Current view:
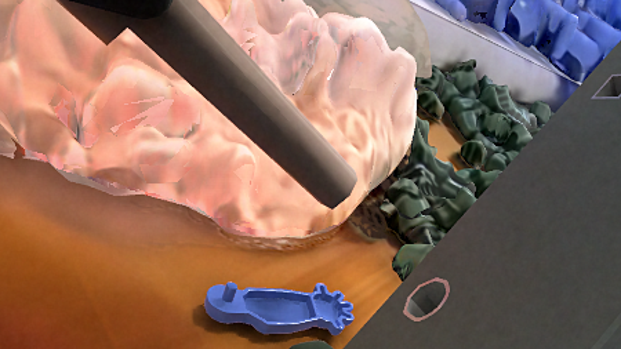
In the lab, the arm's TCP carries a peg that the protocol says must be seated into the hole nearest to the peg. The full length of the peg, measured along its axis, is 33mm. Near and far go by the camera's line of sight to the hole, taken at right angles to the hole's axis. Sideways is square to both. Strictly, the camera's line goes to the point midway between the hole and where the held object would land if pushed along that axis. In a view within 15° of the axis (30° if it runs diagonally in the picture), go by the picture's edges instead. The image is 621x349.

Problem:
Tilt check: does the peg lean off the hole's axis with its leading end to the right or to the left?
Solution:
right

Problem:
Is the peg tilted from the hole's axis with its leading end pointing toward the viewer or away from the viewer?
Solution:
away

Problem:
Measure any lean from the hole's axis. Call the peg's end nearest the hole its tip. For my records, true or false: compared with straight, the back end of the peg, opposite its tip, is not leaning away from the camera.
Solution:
True

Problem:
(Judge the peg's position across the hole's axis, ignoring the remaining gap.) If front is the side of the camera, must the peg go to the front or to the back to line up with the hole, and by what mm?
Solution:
To the back, 2.9 mm.
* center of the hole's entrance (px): (426, 299)
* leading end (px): (339, 190)
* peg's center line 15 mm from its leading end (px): (233, 84)
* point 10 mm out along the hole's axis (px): (389, 257)
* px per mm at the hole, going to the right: 5.8
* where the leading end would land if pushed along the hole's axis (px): (436, 303)
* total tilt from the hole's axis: 7 degrees
